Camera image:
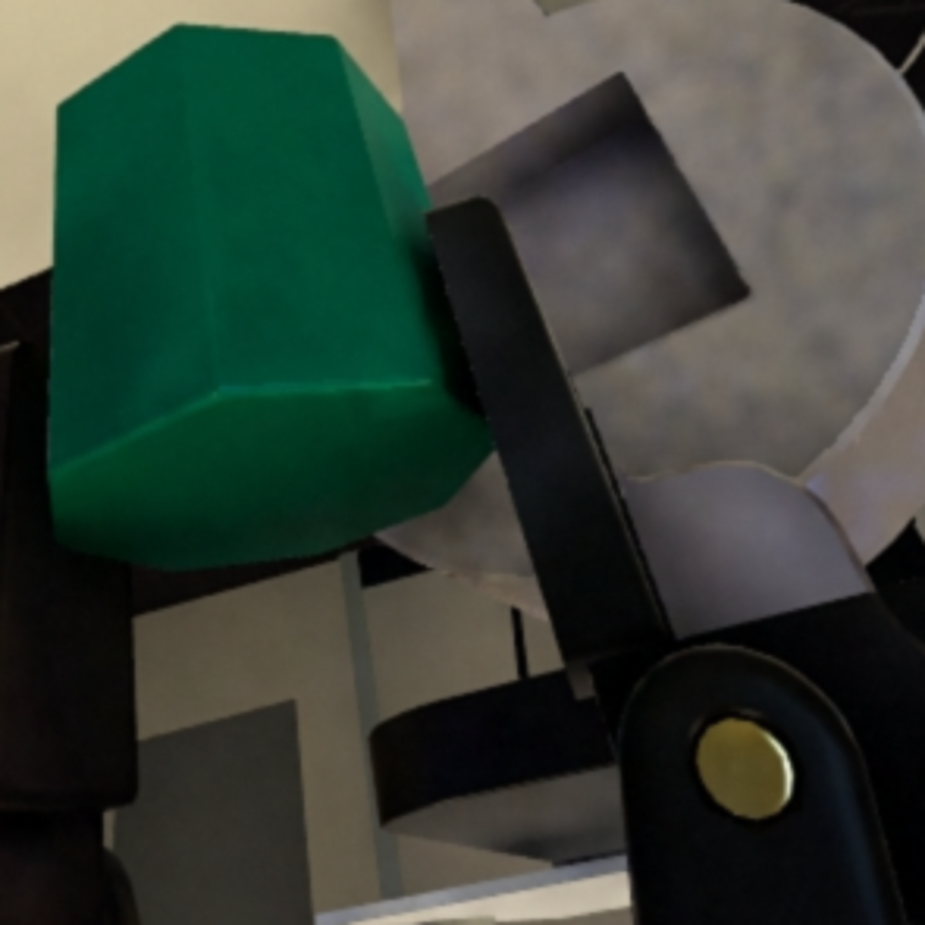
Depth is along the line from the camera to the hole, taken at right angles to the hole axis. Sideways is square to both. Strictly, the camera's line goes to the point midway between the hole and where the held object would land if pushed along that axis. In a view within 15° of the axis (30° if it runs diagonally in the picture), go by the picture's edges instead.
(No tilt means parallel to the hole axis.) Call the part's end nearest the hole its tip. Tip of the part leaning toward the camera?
No
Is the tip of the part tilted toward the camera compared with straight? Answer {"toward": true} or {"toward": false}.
{"toward": false}
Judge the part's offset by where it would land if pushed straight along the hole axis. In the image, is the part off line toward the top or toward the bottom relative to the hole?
Toward the bottom
